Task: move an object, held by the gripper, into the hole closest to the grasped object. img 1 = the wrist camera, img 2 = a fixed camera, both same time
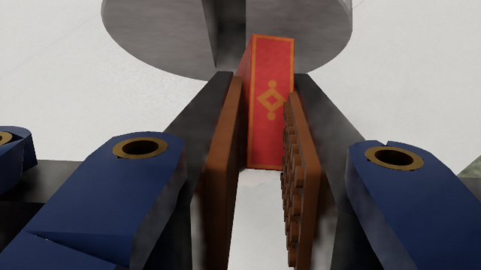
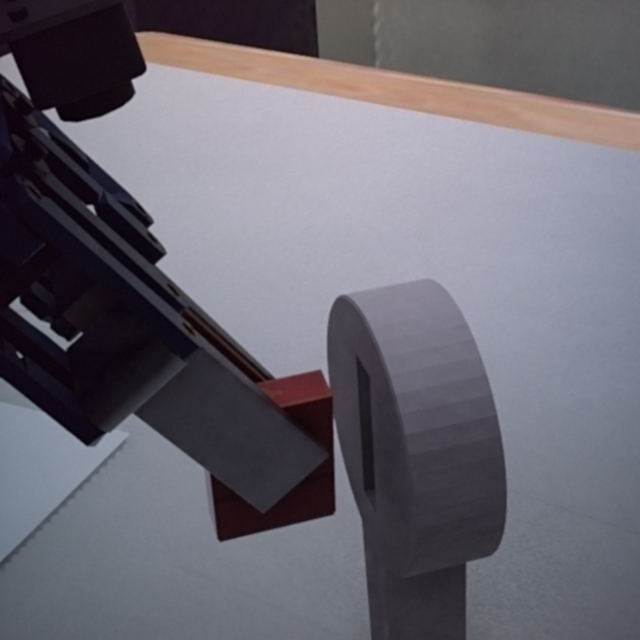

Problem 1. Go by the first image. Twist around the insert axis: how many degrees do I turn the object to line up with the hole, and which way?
10°, counterclockwise
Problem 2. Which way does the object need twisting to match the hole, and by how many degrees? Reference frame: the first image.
Counterclockwise, 10°
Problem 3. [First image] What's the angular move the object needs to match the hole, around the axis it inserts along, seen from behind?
10 degrees counterclockwise
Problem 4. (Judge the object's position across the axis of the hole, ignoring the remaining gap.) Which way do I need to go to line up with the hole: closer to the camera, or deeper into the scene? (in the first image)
Deeper into the scene.
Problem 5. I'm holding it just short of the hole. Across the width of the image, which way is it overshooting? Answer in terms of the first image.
To the right.
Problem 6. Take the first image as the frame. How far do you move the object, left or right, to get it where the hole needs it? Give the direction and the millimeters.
8.7 mm left
